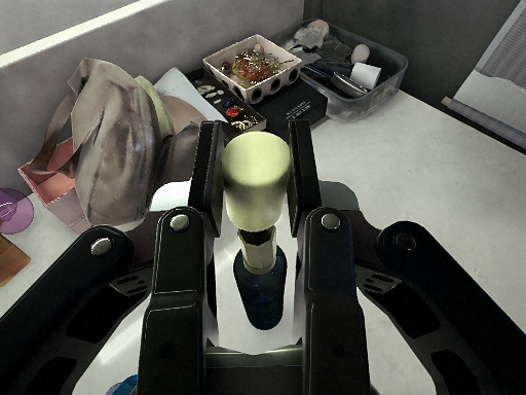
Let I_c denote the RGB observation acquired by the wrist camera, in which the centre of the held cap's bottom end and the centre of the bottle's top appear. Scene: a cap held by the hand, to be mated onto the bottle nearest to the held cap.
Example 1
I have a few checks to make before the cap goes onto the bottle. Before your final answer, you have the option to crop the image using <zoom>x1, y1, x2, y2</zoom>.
<zoom>180, 120, 340, 280</zoom>
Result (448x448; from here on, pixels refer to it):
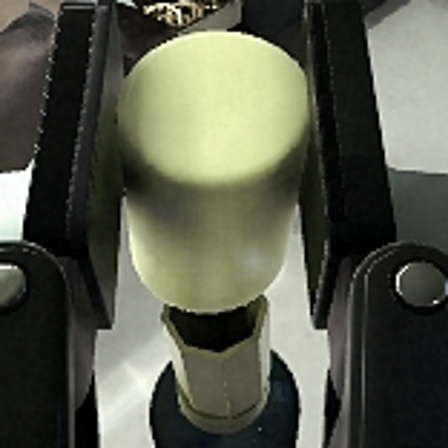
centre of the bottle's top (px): x=215, y=309
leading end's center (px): x=209, y=244
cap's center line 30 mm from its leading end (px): x=209, y=127
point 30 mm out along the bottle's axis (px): x=202, y=223
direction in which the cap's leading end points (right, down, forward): [-0.02, 0.52, 0.85]
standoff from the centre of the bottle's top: 28 mm
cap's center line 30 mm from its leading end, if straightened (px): x=192, y=121
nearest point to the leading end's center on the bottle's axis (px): x=203, y=230
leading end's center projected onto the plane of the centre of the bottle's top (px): x=220, y=322
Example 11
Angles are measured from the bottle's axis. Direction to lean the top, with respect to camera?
Away from the camera.
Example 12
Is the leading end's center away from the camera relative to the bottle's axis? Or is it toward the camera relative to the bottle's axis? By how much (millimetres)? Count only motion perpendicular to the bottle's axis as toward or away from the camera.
toward, 3 mm
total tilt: 5 degrees
